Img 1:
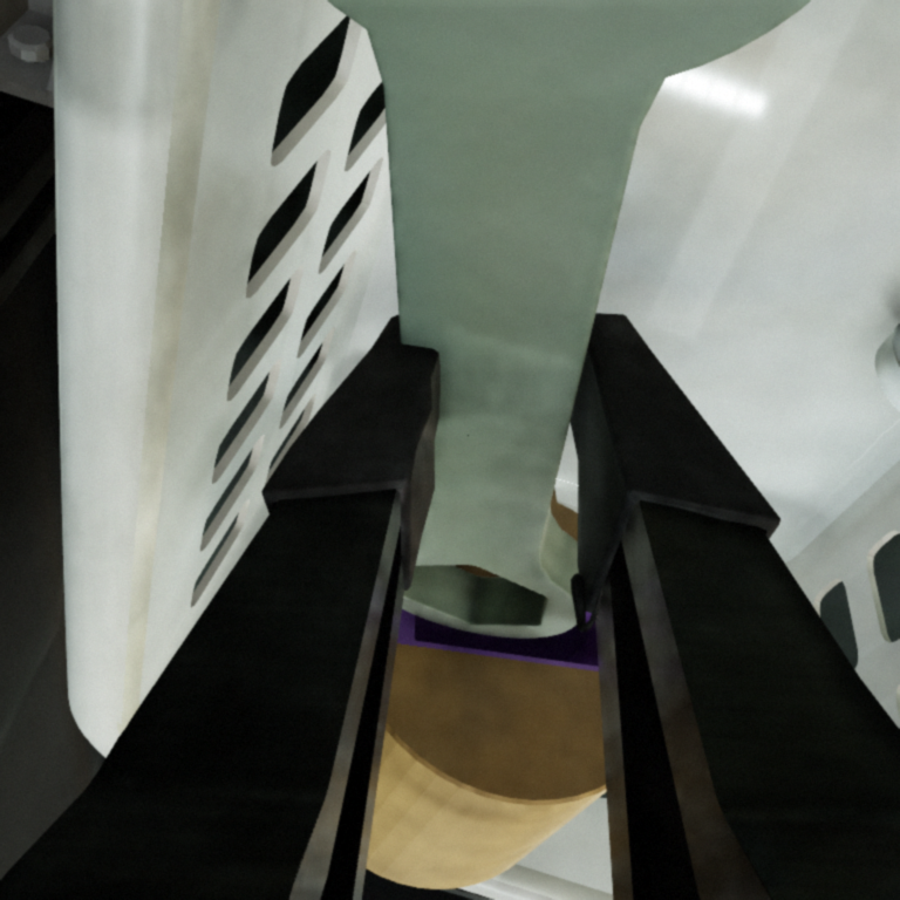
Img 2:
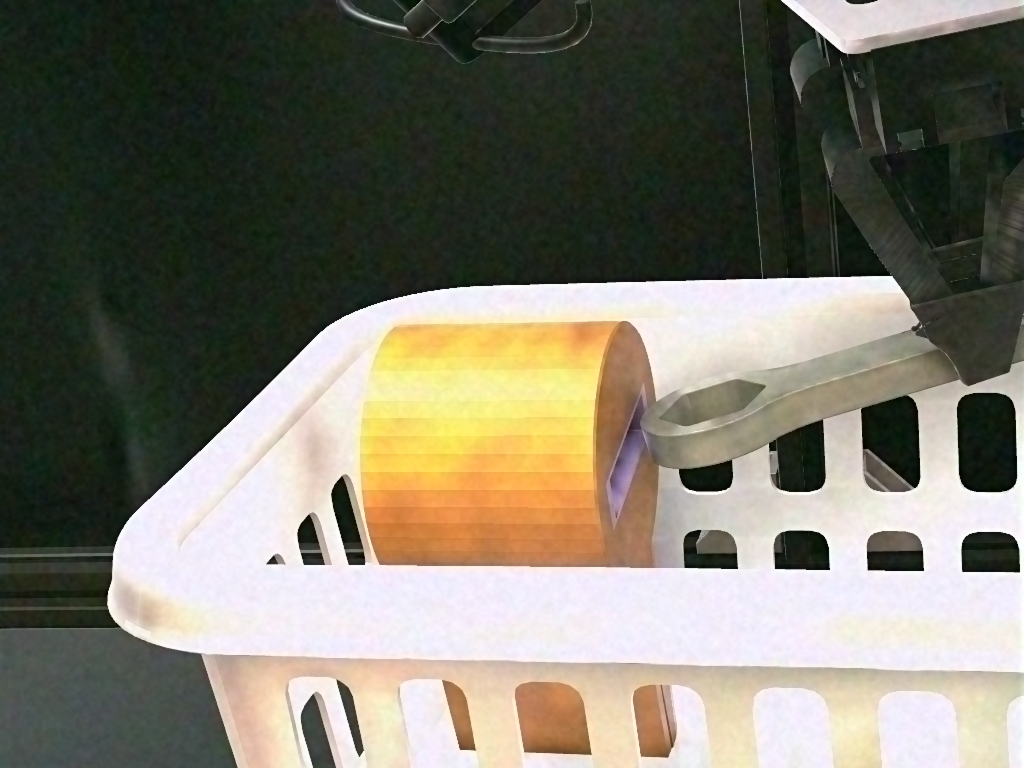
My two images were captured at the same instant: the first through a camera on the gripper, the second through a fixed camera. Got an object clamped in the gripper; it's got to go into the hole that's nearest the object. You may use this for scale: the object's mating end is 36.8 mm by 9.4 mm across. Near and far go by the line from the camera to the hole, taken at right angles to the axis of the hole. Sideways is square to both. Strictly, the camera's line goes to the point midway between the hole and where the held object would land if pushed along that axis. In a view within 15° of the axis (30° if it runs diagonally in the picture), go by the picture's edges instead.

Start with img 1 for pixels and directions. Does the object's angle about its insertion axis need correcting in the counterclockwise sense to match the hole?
Yes.

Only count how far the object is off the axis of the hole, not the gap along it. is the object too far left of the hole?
yes

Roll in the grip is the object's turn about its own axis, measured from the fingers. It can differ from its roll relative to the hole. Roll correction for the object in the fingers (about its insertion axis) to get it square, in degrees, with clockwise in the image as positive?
-10°

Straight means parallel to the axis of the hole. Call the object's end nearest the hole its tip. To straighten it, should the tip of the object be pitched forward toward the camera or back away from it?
The tip should be pitched forward toward the camera.

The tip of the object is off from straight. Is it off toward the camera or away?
away

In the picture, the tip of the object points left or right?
right
